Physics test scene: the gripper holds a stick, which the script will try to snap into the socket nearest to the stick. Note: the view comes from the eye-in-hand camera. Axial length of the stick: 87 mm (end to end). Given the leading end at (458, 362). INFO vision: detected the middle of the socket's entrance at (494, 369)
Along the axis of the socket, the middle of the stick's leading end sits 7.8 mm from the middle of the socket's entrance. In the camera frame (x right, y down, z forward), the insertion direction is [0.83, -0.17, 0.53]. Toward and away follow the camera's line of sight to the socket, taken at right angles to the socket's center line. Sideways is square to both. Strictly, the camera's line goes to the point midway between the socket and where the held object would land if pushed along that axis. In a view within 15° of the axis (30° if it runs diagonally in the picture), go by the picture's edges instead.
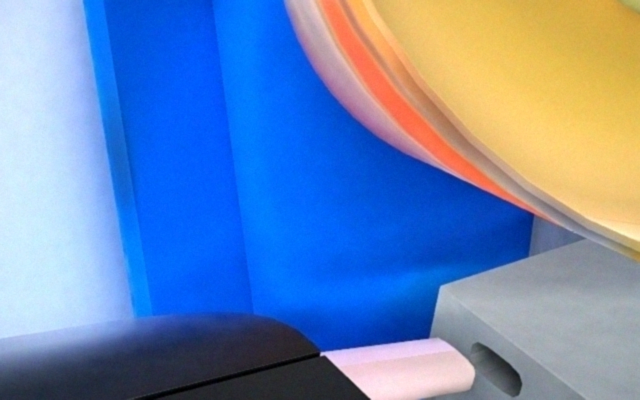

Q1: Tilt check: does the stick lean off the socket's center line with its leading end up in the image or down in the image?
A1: down
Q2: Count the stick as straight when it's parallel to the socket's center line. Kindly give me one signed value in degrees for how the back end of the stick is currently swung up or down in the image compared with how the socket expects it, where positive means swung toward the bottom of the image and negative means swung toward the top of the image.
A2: -10°
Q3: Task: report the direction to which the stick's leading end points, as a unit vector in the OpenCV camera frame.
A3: [0.85, 0.01, 0.52]
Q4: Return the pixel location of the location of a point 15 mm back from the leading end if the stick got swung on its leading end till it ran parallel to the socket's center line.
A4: (394, 388)
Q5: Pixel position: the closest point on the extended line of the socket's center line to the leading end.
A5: (464, 382)
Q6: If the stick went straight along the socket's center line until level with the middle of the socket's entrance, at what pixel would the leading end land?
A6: (488, 350)
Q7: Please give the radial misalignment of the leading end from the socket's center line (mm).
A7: 3.6
